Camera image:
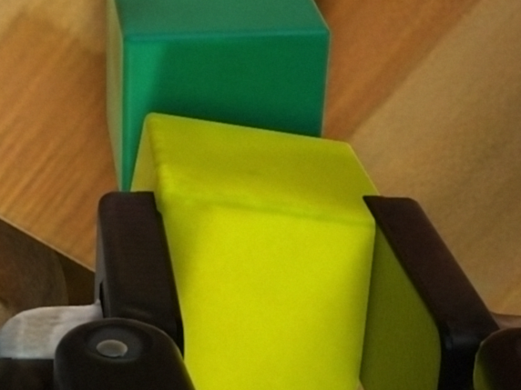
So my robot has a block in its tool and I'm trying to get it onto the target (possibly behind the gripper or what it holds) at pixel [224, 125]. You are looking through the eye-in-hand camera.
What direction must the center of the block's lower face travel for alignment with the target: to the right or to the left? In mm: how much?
3.6 mm right
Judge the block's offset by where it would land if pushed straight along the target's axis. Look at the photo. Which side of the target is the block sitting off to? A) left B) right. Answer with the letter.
A
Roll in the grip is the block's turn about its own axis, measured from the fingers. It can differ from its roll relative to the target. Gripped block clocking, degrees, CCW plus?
-8°
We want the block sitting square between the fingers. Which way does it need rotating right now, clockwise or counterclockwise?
It needs rotating counterclockwise, by 8°.
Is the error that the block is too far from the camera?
Yes
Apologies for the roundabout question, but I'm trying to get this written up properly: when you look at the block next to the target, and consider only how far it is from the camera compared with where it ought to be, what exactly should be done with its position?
Move it closer to the camera
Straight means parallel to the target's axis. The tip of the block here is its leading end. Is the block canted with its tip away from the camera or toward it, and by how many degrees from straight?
Tip away from the camera, 10°
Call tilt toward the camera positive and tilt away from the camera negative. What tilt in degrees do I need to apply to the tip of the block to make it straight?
+10°
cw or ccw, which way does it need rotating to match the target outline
ccw
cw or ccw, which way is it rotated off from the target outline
cw
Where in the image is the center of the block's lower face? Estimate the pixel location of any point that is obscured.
(227,219)
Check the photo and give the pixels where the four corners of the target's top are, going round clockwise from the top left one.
(124,38), (332,30), (316,205), (123,213)
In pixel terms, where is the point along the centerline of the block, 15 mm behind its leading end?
(241,266)
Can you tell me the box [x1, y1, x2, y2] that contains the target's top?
[123, 30, 332, 213]
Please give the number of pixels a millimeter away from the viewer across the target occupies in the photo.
6.0
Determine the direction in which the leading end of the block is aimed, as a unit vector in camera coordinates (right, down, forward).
[0.01, -0.31, 0.95]
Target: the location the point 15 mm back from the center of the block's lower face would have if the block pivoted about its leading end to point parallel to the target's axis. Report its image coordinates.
(246,282)
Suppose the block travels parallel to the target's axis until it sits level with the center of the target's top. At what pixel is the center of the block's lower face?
(219,191)
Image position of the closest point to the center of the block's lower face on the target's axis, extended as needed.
(233,152)
